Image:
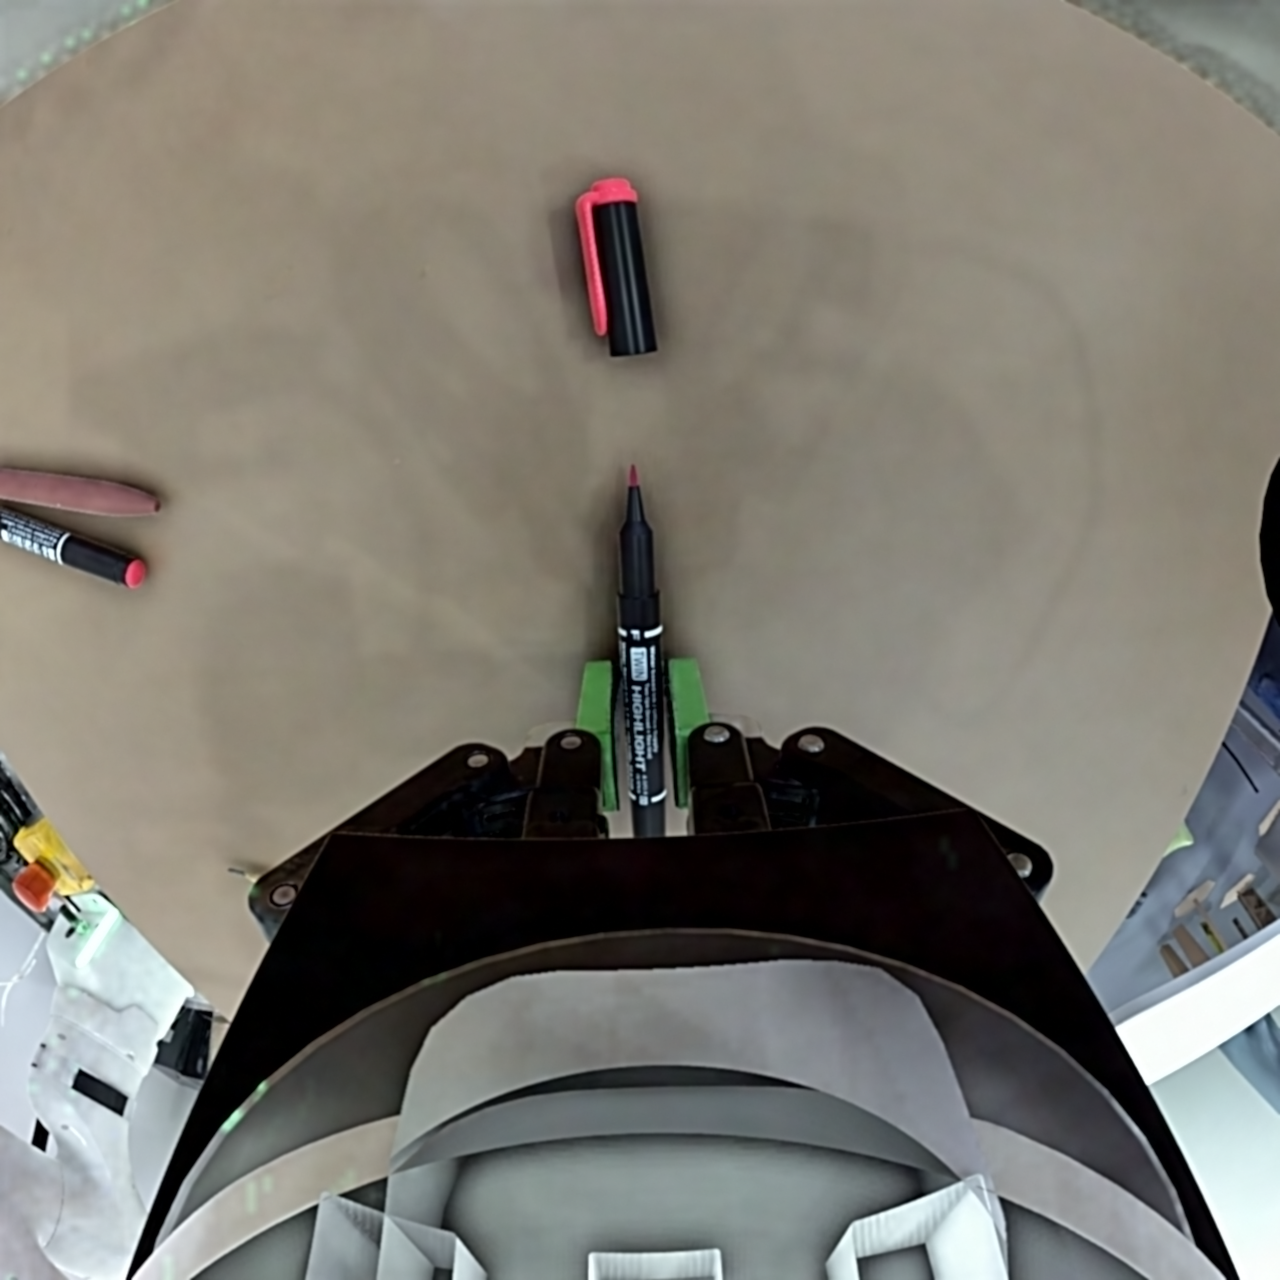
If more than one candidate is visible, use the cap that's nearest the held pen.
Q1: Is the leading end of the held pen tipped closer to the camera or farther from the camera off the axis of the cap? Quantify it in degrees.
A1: 7 degrees farther
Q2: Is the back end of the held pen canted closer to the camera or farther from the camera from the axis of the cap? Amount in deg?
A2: 7 degrees closer
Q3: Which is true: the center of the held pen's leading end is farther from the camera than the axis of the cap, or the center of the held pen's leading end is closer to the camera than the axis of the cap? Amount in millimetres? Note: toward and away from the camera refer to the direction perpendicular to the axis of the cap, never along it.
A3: Hard to tell from this view: probably between 1 mm closer and 14 mm farther. I'd look again from closer, or from another side.
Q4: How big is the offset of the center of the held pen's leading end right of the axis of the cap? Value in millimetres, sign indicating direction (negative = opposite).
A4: -4
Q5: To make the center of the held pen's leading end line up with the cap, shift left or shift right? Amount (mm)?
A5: 4 mm right
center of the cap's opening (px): [634, 353]
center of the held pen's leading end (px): [632, 464]
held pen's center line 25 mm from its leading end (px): [637, 566]
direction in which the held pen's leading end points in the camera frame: [-0.04, -0.92, -0.38]
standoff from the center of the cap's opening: 26 mm
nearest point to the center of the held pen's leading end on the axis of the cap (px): [648, 464]
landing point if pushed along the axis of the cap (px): [617, 355]
